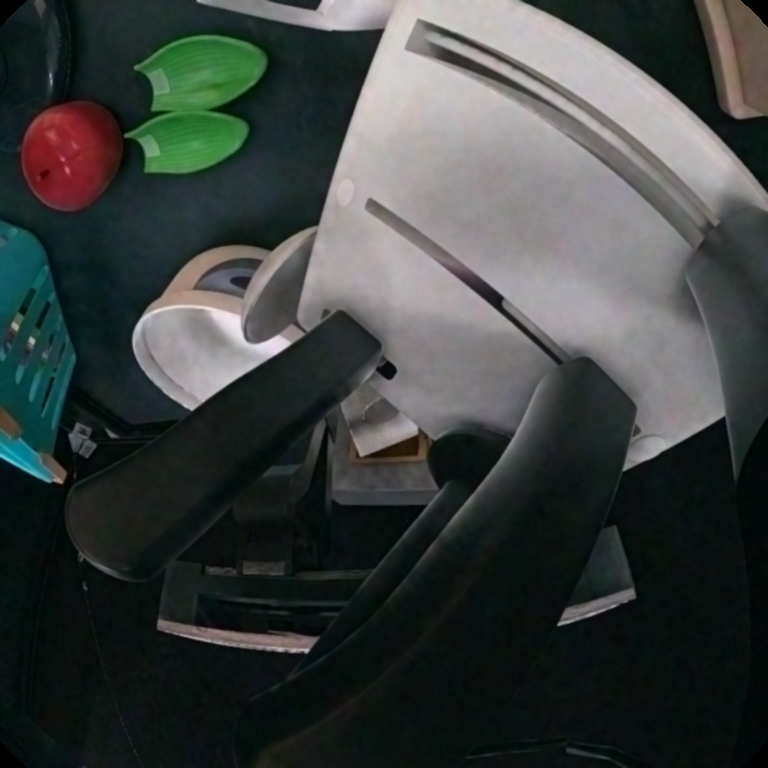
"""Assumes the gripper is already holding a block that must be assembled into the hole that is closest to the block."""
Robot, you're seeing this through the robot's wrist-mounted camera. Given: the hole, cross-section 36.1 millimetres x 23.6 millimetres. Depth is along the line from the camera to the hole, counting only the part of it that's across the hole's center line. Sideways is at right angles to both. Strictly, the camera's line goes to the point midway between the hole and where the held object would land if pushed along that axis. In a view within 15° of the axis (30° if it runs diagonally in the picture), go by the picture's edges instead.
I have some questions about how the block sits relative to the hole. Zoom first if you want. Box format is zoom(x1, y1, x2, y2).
zoom(340, 370, 460, 490)
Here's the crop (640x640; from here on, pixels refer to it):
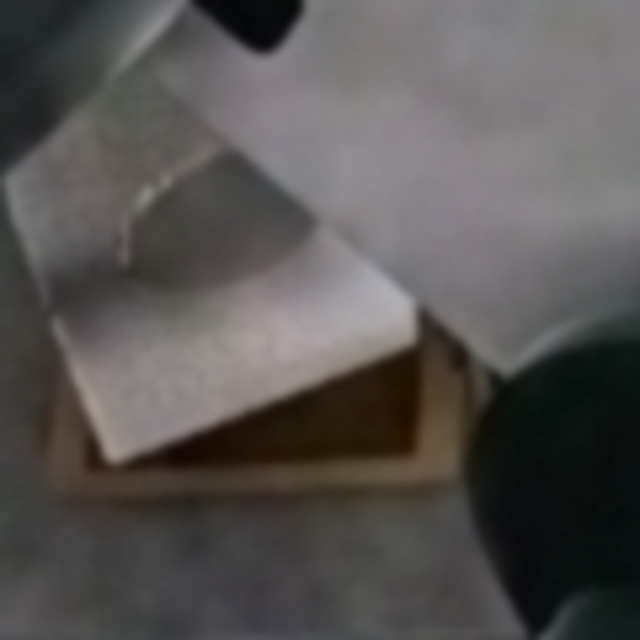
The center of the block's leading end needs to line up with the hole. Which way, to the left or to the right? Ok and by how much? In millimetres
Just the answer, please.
0 mm
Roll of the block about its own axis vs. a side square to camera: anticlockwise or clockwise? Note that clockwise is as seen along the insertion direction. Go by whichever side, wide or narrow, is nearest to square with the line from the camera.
anticlockwise
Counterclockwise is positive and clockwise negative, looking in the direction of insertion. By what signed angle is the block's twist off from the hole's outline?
+27°
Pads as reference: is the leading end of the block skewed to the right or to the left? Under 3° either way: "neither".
neither
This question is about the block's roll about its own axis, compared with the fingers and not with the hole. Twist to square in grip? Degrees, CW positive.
+18°
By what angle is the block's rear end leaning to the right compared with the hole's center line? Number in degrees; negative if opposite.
12
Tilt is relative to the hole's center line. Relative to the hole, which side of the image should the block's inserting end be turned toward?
Right
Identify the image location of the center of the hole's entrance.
[255, 361]
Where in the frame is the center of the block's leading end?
[230, 325]
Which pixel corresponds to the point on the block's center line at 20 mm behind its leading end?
[205, 215]
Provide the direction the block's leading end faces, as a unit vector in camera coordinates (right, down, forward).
[0.12, 0.62, 0.78]
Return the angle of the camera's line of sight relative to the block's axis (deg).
32°
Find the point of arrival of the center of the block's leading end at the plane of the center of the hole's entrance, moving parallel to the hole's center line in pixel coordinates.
[257, 361]
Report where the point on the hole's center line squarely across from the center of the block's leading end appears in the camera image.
[228, 325]
